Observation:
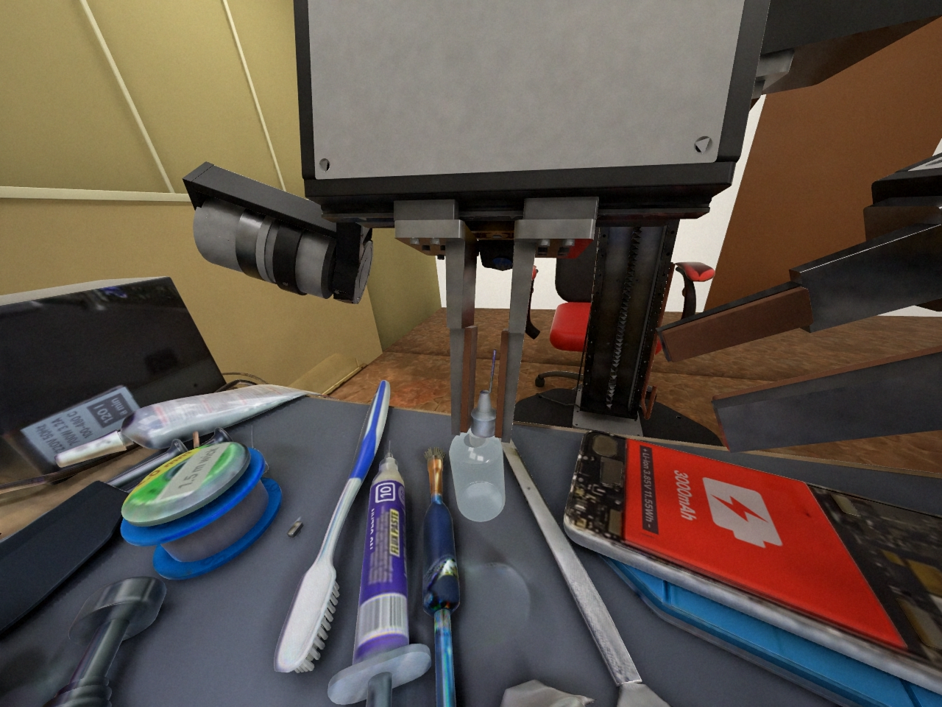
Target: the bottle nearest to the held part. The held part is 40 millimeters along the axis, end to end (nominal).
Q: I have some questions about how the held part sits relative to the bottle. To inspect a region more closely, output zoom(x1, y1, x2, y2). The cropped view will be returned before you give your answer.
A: zoom(430, 360, 530, 460)
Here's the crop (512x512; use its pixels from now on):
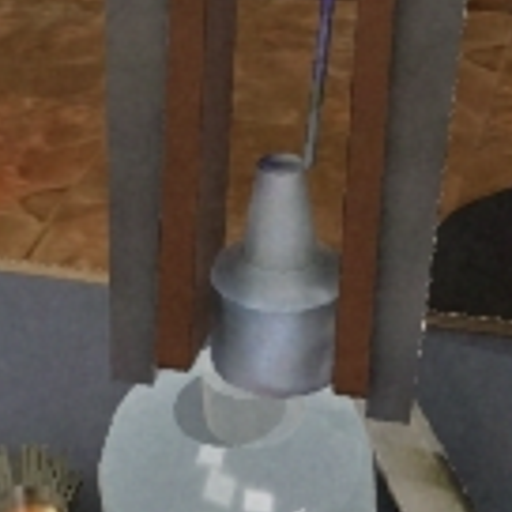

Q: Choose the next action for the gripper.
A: Swing the held part's tail end 4° to the left and 5° nearer to the camera, pivoting on its leading end. Move the held part 2.8 mm to the left and 3.1 mm further from the camera. Then push it straight on.
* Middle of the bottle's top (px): (250, 361)
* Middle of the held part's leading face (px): (279, 353)
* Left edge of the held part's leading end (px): (209, 355)
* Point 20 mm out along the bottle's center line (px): (235, 188)
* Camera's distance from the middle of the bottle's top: 14.3 cm
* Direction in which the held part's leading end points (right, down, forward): [0.01, 0.94, 0.35]
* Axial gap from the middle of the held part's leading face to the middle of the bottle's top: 3.4 mm
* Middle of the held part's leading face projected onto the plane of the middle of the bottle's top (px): (281, 382)
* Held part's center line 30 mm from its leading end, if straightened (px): (259, 73)
